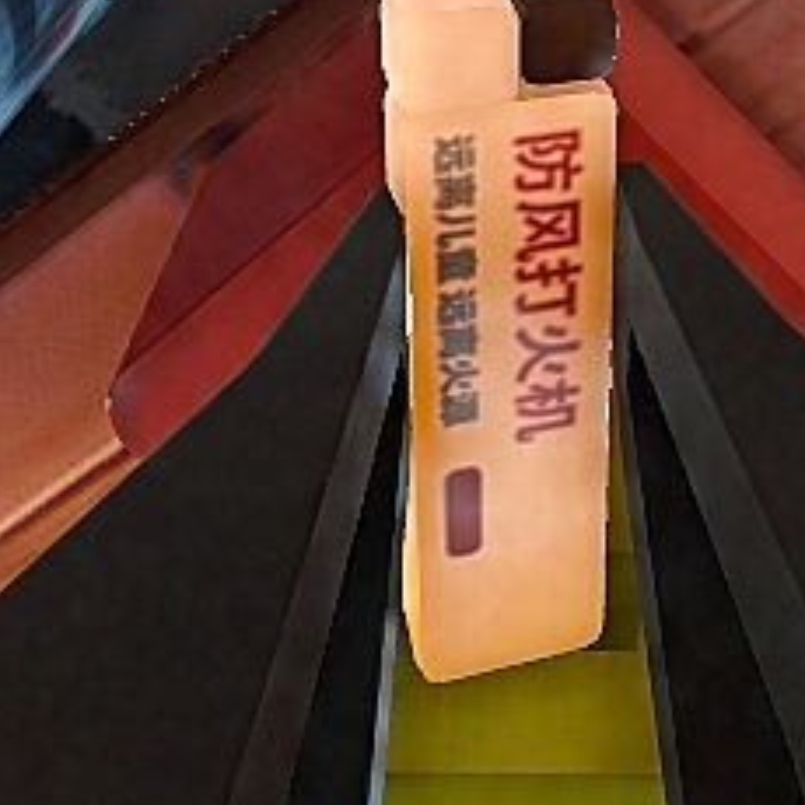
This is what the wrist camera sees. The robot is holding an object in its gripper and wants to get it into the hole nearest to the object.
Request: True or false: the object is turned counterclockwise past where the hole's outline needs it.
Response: True

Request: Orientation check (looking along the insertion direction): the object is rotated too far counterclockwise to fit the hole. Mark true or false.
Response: True

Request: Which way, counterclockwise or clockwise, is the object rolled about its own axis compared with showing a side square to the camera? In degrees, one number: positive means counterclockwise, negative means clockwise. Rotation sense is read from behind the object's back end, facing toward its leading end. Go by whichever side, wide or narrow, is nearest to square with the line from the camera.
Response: 15

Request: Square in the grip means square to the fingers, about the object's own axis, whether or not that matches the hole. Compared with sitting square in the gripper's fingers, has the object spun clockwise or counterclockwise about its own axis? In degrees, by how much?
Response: 14° counterclockwise

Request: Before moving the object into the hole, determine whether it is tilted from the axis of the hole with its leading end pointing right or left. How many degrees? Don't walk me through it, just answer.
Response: 1° right

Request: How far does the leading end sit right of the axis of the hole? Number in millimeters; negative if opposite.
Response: -5.1

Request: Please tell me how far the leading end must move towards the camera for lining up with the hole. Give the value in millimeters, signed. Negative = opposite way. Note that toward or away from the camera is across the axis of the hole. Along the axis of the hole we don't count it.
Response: -5.2

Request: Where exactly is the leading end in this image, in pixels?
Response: (503, 630)

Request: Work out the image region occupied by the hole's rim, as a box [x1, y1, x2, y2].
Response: [446, 550, 662, 651]

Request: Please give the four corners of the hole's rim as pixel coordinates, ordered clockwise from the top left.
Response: (450, 550), (647, 551), (662, 651), (446, 650)

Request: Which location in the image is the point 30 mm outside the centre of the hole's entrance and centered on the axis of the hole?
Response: (560, 369)

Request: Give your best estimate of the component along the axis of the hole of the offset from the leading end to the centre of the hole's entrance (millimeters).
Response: 1.2

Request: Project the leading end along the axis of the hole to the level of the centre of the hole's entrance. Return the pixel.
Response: (503, 639)
